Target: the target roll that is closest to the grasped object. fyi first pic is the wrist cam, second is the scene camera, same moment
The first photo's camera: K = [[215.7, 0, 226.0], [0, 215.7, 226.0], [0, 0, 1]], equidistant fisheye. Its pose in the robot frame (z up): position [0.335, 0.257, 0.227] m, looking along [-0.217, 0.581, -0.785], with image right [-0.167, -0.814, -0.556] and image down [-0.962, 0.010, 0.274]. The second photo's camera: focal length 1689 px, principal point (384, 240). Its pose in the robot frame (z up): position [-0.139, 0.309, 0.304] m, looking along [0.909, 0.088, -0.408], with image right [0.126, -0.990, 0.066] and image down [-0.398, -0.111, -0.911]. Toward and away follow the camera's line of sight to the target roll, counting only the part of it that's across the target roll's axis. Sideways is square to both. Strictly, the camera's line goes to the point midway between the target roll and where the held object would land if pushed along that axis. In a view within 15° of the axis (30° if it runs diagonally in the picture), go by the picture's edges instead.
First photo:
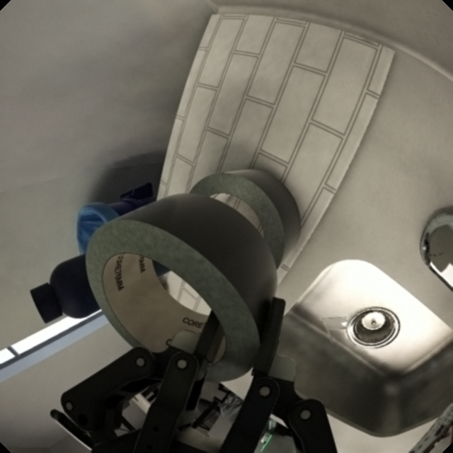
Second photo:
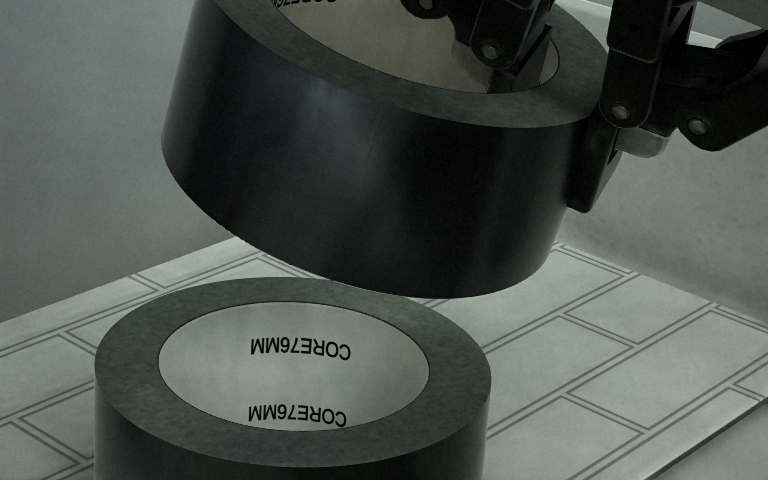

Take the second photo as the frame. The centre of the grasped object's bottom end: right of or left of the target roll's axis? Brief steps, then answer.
Leading end at (360, 180), target roll at (294, 361)
Gap along the axis ≈ 60.9 mm
Pushed straight on, it lands at (347, 380)
Its miss has a component of 54.4 px right
Scale that way ≈ 3.52 px/mm
Offset = 54.4 / 3.52 = 15.5 mm
So: right

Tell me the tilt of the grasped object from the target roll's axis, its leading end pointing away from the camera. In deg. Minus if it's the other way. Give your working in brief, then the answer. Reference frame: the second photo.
If it were straight, the grasped object would be seen about 68° from end-on
It's seen about 62° from end-on
Its tail end leans 68 - 62 = 6° closer to the camera, so its leading end points farther from the camera
So: 6

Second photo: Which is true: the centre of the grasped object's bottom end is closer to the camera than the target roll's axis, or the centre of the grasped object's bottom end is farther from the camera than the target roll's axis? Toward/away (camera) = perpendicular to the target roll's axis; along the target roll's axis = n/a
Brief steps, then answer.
The second photo: leading end at (360, 180), target roll at (294, 361)
The first photo: leading end at (197, 272), target roll at (225, 234)
Let g be the gap along the axis, d the offset away from the second photo's camera, and s the offset to the right in the second photo
s ≈ 15.5 mm
In the second photo it looks 48.9 mm out along the axis: 0.88 g + 0.47 d - 0.01 s = 48.9
In the first photo it looks 13.5 mm across the axis (down is positive): -0.96 d + 0.27 s = 13.5
Solving: g = 60.9 mm, d = -9.7 mm
So: closer

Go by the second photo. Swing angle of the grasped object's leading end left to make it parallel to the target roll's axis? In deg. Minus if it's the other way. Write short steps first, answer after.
Leading end at (360, 180)
30 mm back along its center line: (392, 83)
If it were straight, that would be at (367, 74)
The difference has a component of 24.6 px right
At about 3.86 px/mm, that's 24.6 / 3.86 = 6.4 mm
Its tail end leans asin(6.4 / 30) = 12° that way, so its leading end points left
So: -12
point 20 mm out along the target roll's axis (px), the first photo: (212, 242)
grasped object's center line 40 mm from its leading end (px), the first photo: (165, 309)
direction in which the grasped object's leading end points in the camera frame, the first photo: [0.34, -0.34, 0.87]
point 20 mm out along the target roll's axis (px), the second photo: (297, 298)
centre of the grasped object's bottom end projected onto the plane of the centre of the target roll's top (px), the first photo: (242, 243)

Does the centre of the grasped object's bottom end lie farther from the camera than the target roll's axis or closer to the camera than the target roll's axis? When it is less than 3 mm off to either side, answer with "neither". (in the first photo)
closer

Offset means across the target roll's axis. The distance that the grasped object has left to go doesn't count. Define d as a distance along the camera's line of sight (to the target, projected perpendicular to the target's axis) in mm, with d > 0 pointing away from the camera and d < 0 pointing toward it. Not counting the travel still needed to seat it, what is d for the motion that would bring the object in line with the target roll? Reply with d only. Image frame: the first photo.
11.4
